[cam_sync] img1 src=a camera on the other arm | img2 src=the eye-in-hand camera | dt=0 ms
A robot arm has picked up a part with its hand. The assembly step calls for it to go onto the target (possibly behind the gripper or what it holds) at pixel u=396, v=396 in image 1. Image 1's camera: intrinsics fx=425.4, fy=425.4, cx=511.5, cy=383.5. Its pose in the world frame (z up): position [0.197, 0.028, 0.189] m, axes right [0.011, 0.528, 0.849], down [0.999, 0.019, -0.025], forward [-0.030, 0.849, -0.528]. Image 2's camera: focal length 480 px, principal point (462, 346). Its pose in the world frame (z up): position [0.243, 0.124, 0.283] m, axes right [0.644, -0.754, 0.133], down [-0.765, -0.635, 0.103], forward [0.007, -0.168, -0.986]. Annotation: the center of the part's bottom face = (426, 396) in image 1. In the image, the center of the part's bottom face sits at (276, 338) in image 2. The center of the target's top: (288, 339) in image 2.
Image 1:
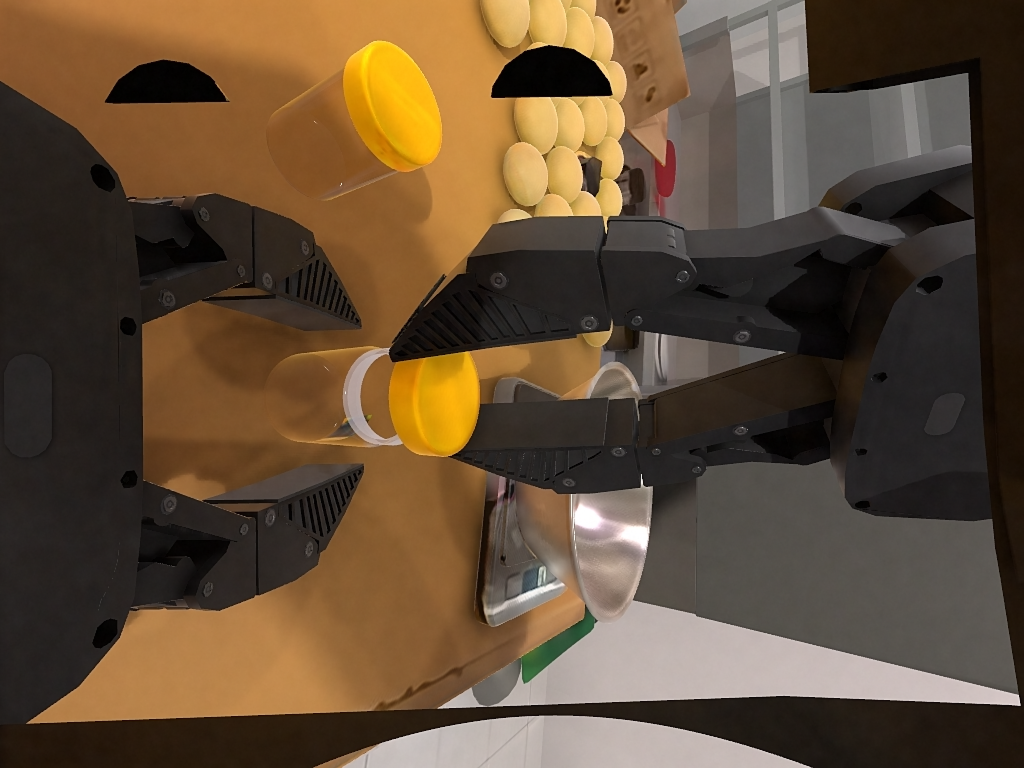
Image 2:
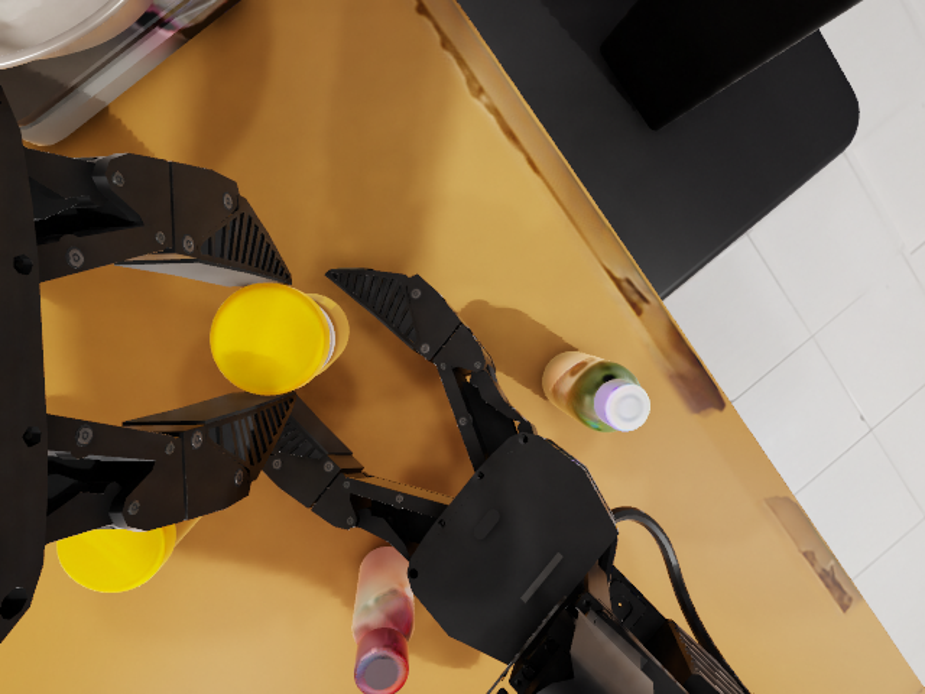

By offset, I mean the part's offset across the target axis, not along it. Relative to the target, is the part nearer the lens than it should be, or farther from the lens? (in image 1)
Farther
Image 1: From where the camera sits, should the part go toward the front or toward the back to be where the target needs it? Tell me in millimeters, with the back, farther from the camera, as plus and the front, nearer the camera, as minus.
-2 mm
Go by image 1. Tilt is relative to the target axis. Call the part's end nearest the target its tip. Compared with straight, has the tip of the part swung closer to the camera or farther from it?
closer
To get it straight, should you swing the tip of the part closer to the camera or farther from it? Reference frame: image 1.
farther
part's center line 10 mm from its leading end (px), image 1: (448, 396)
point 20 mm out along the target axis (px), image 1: (434, 395)
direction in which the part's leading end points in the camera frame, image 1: [-0.90, 0.01, 0.43]
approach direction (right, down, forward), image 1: [-0.85, 0.03, 0.53]
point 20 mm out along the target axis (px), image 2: (277, 344)
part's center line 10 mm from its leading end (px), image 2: (268, 339)
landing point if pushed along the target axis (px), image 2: (284, 336)
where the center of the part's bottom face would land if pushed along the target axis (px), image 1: (400, 396)
